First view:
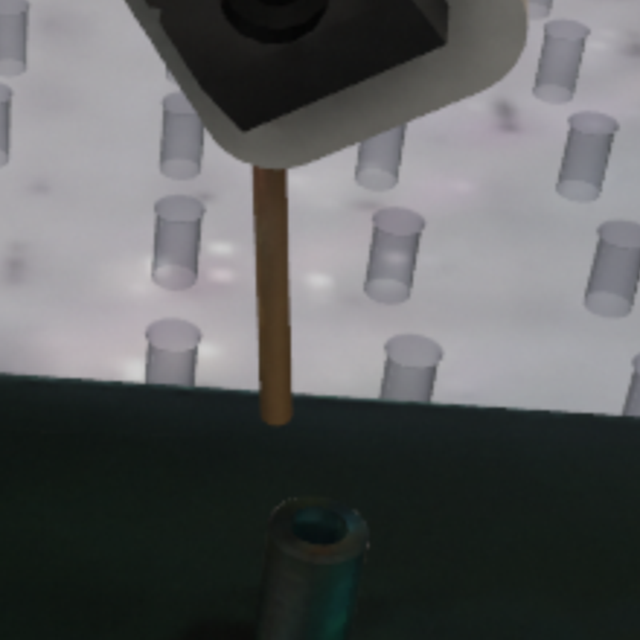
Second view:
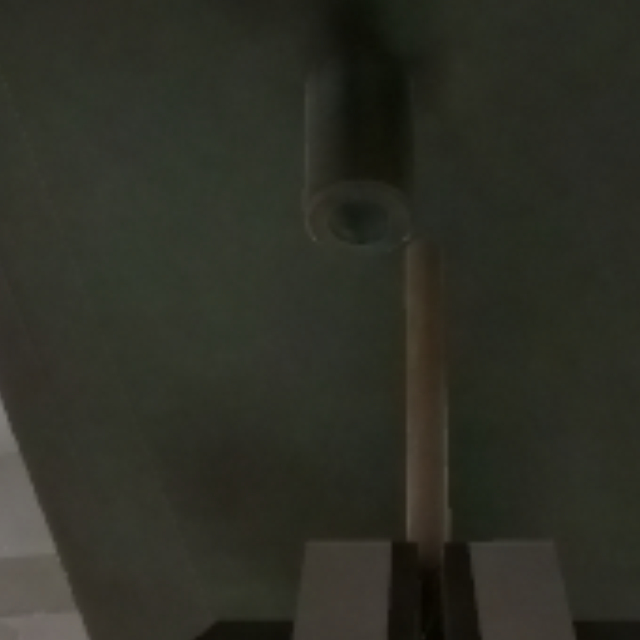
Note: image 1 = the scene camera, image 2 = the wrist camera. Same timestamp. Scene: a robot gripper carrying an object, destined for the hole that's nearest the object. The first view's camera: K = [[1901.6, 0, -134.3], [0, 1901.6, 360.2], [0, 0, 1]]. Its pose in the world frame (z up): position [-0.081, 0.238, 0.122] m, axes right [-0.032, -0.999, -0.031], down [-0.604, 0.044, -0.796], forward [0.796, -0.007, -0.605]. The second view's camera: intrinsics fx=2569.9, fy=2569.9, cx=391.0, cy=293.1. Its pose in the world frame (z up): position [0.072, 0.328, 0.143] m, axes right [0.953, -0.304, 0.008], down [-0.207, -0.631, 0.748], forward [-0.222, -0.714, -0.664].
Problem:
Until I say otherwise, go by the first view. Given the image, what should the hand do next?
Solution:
Tilt the object's rear end 6.8° right, pivoting on its leading end. Shift the object 4 mm right and 4 mm toward the camera. Then slide it straight in.
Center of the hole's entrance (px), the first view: (318, 525)
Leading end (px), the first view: (276, 417)
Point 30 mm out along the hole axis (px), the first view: (366, 208)
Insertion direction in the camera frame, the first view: [0.03, 0.80, 0.60]
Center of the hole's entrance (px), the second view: (360, 222)
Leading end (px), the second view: (423, 250)
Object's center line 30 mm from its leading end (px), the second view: (428, 579)
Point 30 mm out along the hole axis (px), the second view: (359, 568)
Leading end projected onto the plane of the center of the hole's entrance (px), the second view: (422, 178)
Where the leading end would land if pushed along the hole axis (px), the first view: (268, 482)
